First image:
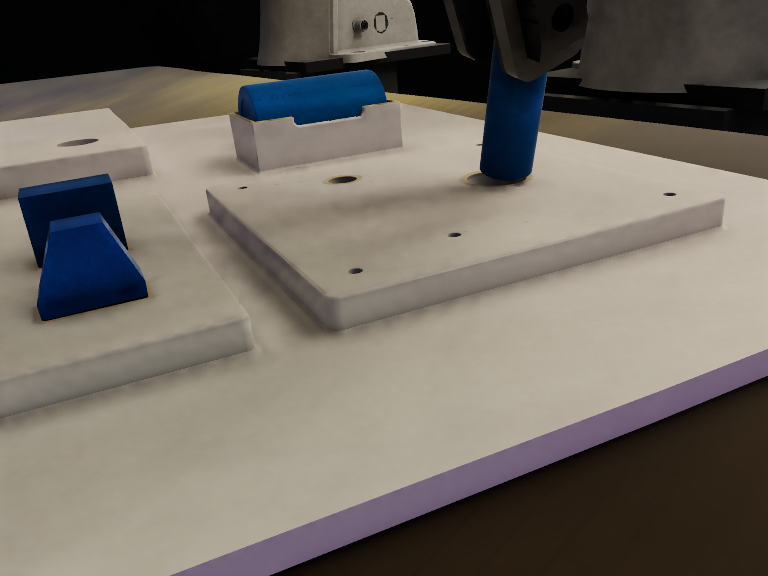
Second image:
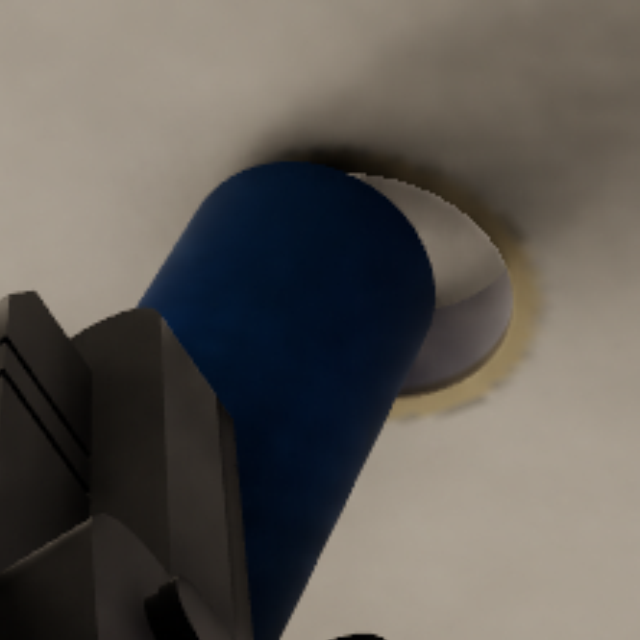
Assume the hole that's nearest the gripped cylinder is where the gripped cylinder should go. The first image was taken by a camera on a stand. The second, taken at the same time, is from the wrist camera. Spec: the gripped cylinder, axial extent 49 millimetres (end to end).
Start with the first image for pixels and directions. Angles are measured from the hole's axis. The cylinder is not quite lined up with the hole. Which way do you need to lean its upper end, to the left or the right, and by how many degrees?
To the left, 7°
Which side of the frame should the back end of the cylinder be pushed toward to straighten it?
Left
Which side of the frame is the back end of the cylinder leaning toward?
Right
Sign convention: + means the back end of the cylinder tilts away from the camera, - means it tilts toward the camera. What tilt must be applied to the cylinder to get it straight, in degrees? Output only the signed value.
+9
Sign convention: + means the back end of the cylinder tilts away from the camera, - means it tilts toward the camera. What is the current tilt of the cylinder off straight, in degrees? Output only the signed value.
-9
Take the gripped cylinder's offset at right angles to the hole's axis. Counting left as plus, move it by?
2.8 mm
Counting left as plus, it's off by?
-2.8 mm
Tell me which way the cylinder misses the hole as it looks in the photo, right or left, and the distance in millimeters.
Right, 2.8 millimeters
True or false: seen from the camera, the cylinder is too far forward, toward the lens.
True
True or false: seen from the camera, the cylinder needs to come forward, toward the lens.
False
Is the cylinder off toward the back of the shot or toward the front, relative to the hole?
Toward the front
